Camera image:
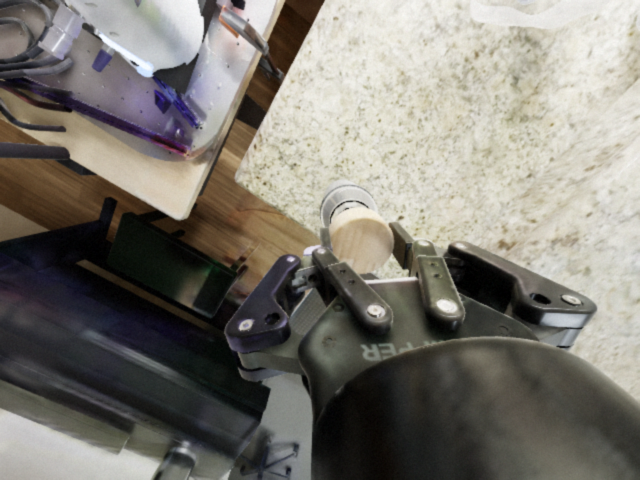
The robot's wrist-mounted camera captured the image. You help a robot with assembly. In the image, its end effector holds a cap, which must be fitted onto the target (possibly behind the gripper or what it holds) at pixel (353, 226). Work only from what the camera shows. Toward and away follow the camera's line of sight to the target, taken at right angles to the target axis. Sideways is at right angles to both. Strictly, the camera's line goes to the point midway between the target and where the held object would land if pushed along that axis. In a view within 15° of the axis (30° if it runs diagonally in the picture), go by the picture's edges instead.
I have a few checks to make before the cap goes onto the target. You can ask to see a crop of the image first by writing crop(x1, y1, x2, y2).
crop(320, 180, 430, 290)
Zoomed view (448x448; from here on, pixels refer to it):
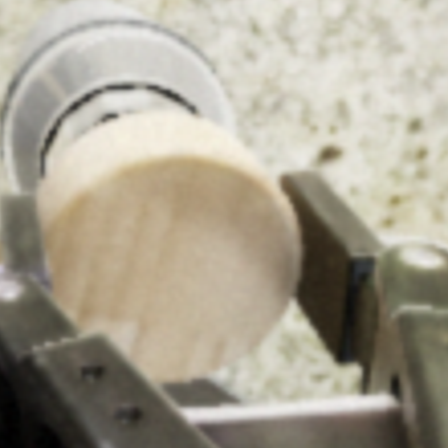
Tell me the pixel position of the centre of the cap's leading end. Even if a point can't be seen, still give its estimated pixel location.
(148, 224)
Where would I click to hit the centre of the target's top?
(136, 190)
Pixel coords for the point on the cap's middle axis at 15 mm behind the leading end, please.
(162, 256)
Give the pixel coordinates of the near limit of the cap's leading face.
(106, 120)
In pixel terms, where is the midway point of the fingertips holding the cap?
(151, 222)
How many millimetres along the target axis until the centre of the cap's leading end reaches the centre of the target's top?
Hard to tell from this far: probably 9 to 31 mm. A closer look would settle it.
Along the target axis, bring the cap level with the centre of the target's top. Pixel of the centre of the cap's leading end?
(135, 193)
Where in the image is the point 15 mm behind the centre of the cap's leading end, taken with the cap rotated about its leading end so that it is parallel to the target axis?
(157, 247)
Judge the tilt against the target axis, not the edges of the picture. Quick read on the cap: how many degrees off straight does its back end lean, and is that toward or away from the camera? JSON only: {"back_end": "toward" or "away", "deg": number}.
{"back_end": "away", "deg": 8}
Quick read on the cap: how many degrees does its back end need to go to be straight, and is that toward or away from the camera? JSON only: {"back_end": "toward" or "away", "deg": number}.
{"back_end": "toward", "deg": 8}
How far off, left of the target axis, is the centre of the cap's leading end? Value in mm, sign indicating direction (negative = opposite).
0.3
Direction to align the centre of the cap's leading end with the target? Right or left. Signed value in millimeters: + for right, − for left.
0.3
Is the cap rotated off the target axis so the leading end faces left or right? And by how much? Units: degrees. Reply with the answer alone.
1 deg left
